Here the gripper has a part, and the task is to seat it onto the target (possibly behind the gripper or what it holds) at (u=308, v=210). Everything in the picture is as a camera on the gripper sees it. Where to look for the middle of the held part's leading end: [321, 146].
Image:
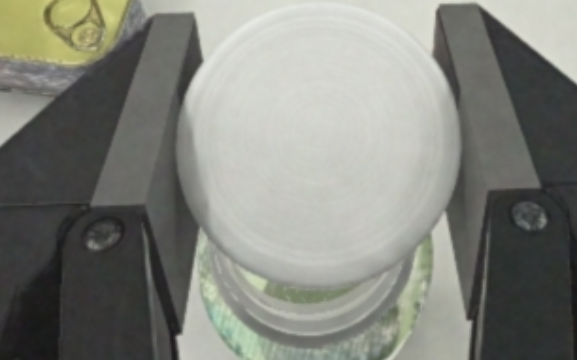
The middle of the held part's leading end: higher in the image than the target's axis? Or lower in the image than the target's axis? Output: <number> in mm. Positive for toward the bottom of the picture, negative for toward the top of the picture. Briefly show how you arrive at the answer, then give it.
Lower end at [321, 146], target at [308, 210]
Gap along the axis ≈ 28.5 mm
Pushed straight on, it lands at [325, 198]
Its miss has a component of 12.1 px toward the top of the picture
Scale that way ≈ 5.49 px/mm
Offset = 12.1 / 5.49 = 2.2 mm
Answer: -2.2
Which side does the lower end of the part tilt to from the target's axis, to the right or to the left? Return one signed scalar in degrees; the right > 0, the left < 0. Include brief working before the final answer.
Lower end at [321, 146]
10 mm back along its center line: [319, 134]
If it were straight, that would be at [318, 122]
The difference has a component of 0.8 px to the right
At about 7.31 px/mm, that's 0.8 / 7.31 = 0.1 mm
Its back end leans asin(0.1 / 10) = 1° that way, so its lower end points to the left
Answer: -1
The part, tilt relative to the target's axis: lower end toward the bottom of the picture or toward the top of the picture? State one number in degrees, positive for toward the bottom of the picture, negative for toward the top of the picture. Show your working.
Lower end at [321, 146]
10 mm back along its center line: [319, 134]
If it were straight, that would be at [318, 122]
The difference has a component of 11.6 px toward the bottom of the picture
At about 7.0 px/mm, that's 11.6 / 7.0 = 1.7 mm
Its back end leans asin(1.7 / 10) = 10° that way, so its lower end points toward the top of the picture
Answer: -10
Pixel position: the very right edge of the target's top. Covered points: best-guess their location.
[403, 210]
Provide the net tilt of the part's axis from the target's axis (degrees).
10°
